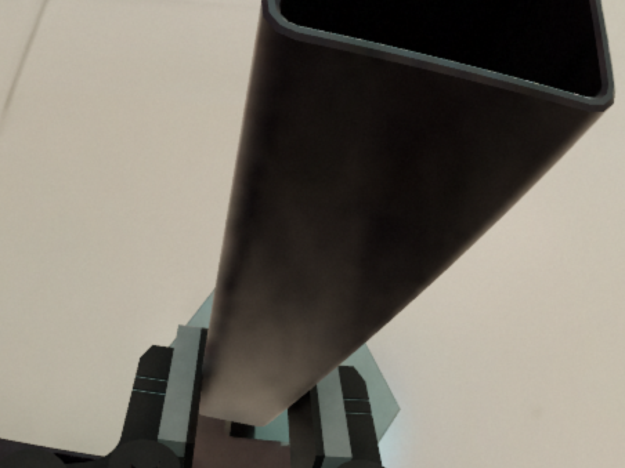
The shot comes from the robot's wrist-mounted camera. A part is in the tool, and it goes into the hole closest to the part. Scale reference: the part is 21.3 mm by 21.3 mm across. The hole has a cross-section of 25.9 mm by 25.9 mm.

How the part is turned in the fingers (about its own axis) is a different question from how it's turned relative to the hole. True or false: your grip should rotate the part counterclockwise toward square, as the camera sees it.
True
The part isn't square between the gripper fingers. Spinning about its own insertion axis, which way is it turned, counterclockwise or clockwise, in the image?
clockwise
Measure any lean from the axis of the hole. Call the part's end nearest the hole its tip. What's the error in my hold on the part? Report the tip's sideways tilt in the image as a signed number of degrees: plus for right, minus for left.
-6.4°
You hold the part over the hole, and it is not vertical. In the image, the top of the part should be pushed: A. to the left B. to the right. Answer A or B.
A
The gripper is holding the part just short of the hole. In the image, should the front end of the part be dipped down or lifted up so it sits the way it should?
down
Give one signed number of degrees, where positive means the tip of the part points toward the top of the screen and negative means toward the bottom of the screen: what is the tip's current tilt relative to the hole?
2.4
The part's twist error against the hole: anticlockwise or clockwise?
The twist error is clockwise.
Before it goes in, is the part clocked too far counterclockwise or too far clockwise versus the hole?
clockwise
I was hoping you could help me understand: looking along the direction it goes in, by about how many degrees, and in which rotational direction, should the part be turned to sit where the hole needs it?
5.0° counterclockwise
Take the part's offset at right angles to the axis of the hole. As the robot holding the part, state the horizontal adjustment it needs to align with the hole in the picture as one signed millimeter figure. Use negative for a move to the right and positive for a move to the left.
-8.9 mm
